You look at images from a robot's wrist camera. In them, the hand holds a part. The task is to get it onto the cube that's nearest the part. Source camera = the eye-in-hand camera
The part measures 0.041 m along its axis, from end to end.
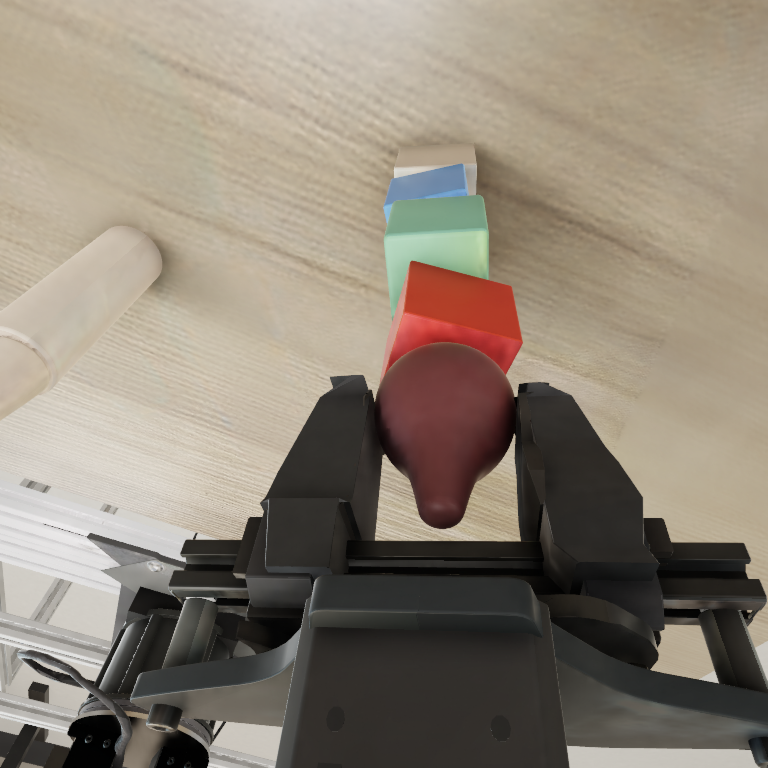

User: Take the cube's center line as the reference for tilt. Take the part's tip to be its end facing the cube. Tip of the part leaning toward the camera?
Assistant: No
